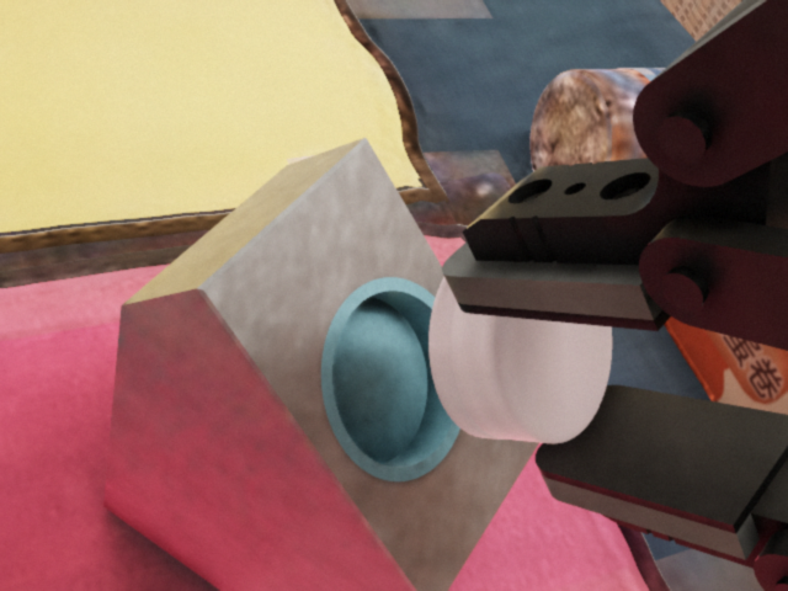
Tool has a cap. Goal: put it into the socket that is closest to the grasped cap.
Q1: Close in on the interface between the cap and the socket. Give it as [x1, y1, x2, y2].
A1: [260, 150, 640, 530]
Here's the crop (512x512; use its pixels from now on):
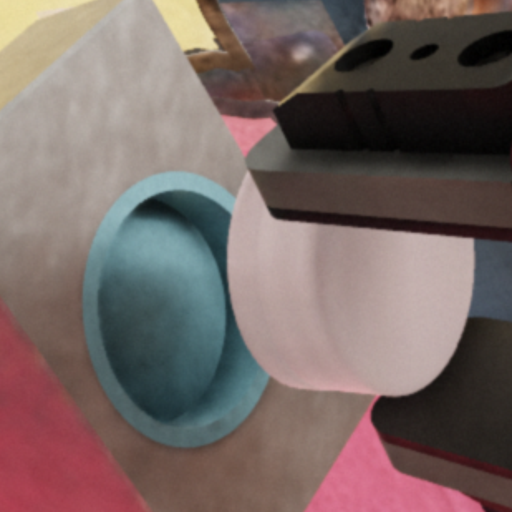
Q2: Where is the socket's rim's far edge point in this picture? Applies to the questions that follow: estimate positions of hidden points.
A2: [267, 299]
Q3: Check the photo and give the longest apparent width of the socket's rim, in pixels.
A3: 238
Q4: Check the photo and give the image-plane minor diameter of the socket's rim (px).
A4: 168
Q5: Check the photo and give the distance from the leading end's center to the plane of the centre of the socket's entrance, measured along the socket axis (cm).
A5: 2.66
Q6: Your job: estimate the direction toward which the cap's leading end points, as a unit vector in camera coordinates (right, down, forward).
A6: [-0.74, 0.02, 0.67]
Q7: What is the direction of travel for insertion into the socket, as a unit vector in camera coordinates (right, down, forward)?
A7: [-0.69, 0.12, 0.71]
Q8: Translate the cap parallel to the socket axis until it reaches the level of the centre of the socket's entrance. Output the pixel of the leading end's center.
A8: [165, 273]
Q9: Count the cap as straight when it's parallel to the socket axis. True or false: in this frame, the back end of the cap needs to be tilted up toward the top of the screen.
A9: True
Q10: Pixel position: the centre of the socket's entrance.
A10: [188, 307]
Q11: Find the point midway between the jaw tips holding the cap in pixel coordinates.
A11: [404, 274]
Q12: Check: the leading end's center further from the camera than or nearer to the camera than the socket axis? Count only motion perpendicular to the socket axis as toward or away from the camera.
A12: Nearer
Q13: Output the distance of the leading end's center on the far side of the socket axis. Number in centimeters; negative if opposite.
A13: -0.40
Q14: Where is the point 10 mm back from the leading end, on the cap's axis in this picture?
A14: [376, 259]
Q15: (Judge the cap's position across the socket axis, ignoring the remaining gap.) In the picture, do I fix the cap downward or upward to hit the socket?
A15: Fix it downward in the picture.
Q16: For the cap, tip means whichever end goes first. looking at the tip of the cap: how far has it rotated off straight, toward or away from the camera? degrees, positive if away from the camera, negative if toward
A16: -4°
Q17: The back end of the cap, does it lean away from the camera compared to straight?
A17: Yes
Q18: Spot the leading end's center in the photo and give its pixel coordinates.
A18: [309, 258]
